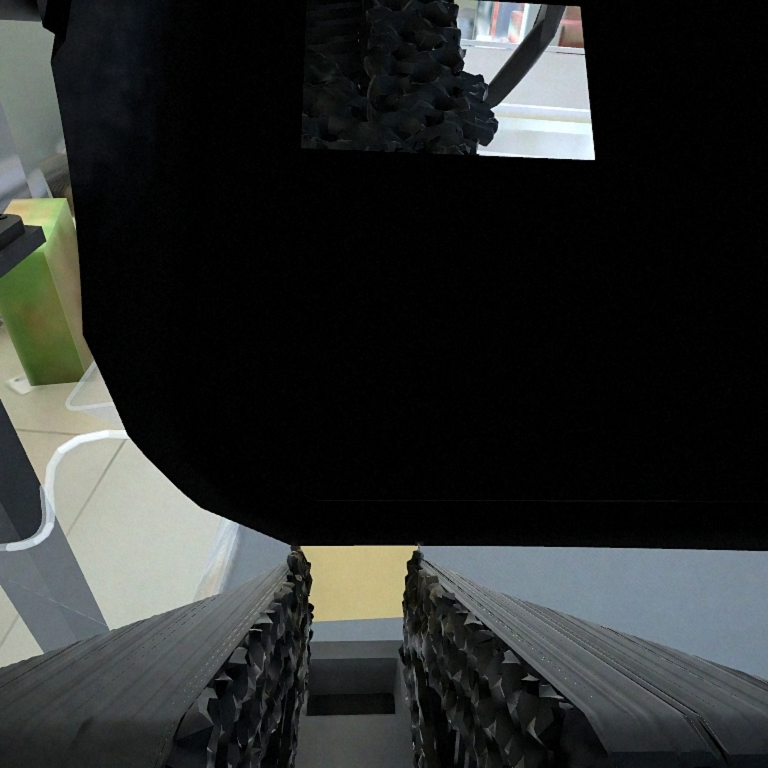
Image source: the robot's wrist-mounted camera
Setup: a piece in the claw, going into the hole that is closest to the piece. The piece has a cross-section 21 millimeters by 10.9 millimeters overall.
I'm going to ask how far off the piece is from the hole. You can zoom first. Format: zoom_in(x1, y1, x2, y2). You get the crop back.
zoom_in(240, 530, 470, 760)
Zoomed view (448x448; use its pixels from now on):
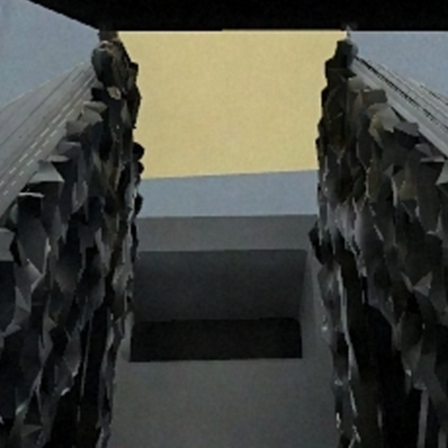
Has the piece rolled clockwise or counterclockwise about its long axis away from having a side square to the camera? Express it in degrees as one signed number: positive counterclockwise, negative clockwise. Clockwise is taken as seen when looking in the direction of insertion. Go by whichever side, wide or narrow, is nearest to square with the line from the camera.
5
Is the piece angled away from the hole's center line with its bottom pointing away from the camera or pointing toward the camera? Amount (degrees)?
7° toward
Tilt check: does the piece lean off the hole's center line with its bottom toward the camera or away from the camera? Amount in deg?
7° toward
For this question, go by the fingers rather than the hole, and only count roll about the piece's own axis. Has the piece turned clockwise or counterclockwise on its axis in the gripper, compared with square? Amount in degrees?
3° counterclockwise
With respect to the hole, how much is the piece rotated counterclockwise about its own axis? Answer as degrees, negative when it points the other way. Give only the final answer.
2
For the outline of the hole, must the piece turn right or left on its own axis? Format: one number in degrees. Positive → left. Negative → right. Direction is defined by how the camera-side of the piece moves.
2
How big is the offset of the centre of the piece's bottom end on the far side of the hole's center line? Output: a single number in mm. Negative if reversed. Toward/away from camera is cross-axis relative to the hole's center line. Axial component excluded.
2
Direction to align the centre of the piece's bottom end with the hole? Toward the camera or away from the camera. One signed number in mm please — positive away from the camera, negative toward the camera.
-2
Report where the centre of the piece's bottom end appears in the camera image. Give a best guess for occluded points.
(224, 132)
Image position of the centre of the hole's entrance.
(219, 303)
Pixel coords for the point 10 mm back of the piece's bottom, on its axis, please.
(227, 65)
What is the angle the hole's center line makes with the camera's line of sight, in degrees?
24
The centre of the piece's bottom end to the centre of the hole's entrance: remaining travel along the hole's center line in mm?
35 mm
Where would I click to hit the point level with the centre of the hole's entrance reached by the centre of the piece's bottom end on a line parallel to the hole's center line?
(218, 290)
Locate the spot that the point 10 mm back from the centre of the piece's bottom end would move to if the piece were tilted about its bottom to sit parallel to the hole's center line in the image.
(227, 75)
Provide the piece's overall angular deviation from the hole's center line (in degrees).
7
